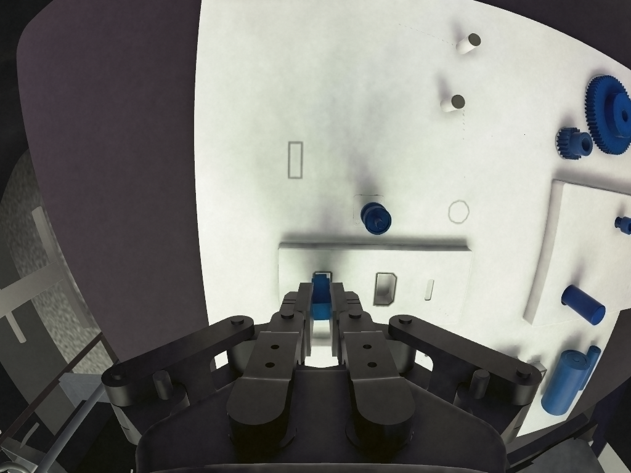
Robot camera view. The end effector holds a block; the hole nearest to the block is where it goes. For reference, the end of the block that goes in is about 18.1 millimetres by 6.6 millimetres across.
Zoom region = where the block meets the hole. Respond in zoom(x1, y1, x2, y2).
zoom(280, 240, 380, 340)
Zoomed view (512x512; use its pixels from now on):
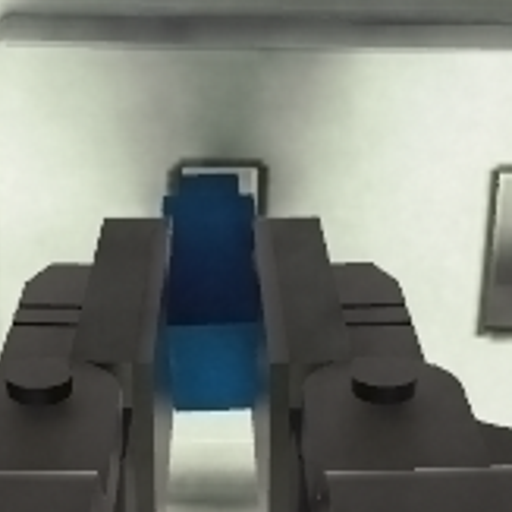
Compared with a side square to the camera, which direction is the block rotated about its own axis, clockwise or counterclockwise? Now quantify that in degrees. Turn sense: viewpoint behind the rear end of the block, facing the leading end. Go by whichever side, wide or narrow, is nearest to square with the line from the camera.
counterclockwise, 3°
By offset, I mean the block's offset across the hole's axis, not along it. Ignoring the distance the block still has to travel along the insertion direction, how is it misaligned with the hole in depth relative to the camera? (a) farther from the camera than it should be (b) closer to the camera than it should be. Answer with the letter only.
b
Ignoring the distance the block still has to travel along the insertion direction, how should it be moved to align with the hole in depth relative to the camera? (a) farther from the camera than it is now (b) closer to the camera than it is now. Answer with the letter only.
a
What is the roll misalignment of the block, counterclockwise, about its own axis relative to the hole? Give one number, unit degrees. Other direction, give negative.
+6
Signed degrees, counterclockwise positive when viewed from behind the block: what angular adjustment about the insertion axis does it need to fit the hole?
-6
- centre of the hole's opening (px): [217, 250]
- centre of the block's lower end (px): [214, 247]
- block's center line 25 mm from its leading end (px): [217, 362]
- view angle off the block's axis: 26°
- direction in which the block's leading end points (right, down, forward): [0.01, -0.28, 0.96]
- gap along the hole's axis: 5 mm
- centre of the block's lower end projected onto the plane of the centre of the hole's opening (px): [214, 228]
